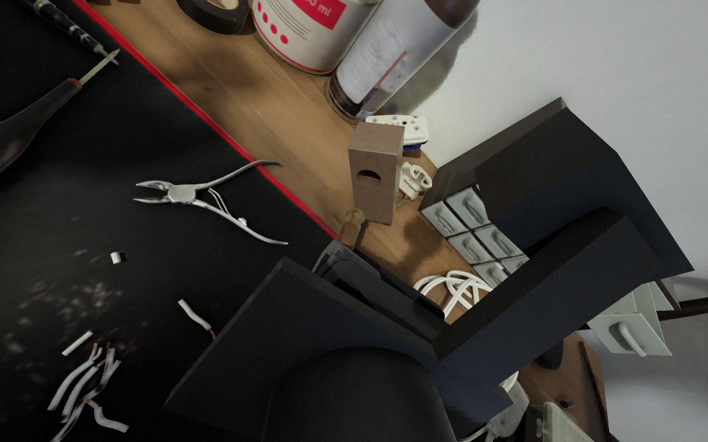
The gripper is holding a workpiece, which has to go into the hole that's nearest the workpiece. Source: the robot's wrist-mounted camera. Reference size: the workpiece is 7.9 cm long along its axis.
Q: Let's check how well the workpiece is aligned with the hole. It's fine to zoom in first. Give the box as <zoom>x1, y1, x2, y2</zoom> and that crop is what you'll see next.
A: <zoom>310, 140, 420, 250</zoom>
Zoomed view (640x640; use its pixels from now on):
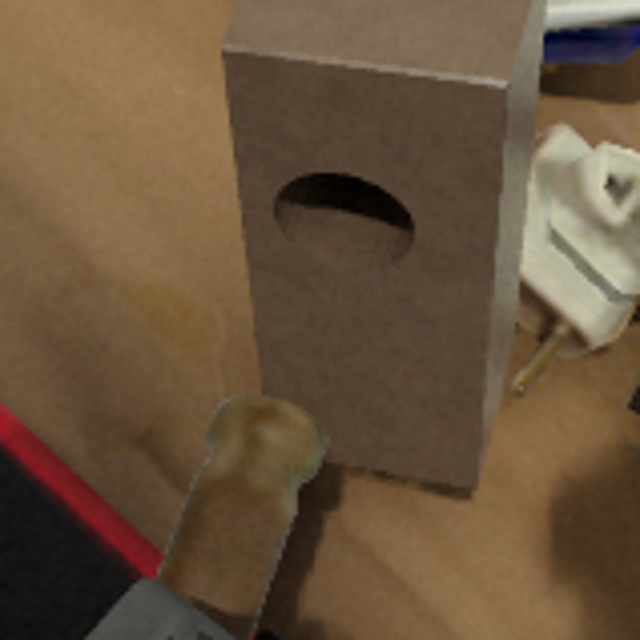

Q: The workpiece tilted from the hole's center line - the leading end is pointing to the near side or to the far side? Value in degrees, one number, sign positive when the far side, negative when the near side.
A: 1

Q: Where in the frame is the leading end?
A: [273, 422]

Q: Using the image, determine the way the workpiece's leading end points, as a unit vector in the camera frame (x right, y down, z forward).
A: [0.27, -0.80, 0.54]

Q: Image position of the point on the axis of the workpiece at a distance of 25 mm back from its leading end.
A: [219, 582]

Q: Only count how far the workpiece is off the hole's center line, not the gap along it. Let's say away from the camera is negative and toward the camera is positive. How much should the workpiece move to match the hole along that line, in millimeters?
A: +2.6 mm

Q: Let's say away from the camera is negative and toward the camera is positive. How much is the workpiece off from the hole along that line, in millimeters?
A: -2.6 mm

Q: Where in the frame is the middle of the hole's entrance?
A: [343, 223]

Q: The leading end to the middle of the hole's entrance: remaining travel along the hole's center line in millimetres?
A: 34.0 mm

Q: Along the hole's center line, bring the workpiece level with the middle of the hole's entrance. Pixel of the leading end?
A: [338, 234]

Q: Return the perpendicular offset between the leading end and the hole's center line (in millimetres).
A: 2.6 mm
